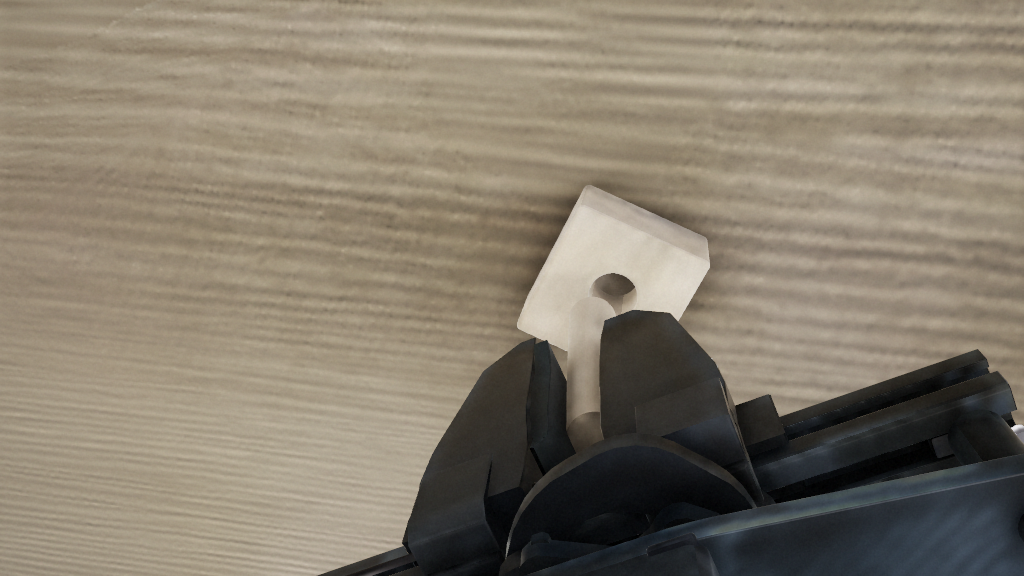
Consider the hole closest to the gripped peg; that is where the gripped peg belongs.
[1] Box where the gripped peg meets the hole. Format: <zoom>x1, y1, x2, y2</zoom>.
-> <zoom>500, 260, 690, 450</zoom>
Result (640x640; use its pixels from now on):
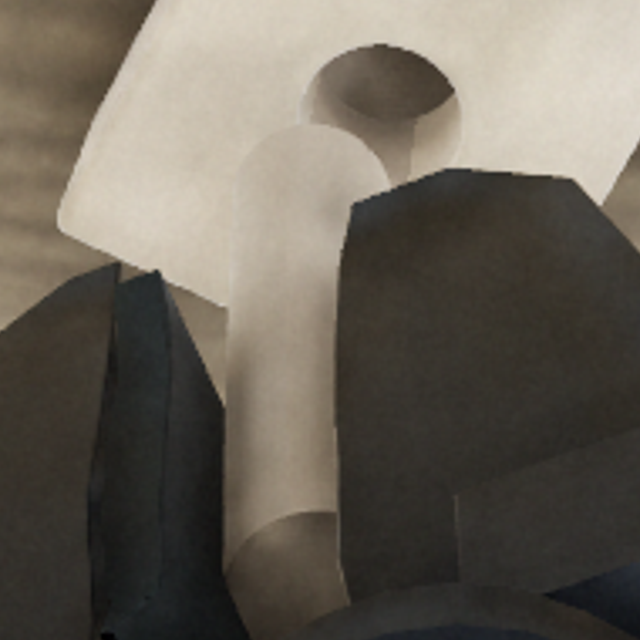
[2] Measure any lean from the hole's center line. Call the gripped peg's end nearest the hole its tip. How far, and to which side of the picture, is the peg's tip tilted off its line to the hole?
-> 5° to the left
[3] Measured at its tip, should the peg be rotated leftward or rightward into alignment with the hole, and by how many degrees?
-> Rightward, 5°
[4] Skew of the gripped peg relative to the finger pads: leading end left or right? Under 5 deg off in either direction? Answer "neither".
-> neither
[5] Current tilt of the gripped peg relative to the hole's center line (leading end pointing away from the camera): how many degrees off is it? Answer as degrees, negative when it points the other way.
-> 0
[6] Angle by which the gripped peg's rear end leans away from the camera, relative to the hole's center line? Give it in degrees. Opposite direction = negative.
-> 0
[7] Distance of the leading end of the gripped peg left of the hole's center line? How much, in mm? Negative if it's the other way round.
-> 3.2
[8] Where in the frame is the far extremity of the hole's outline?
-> [366, 200]
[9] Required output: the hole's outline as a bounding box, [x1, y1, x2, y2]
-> [299, 47, 462, 201]
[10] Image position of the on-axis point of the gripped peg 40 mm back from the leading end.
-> [319, 530]
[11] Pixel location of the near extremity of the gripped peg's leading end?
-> [324, 120]
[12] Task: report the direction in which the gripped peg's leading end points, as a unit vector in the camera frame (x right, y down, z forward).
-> [0.07, -0.36, 0.93]
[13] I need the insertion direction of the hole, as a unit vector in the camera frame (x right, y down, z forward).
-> [0.15, -0.34, 0.93]
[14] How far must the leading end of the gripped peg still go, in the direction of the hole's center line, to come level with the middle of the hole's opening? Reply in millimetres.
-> 11.8 mm
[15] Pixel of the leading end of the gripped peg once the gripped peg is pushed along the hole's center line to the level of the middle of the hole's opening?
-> [325, 120]
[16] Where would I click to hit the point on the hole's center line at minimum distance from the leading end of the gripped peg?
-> [368, 197]
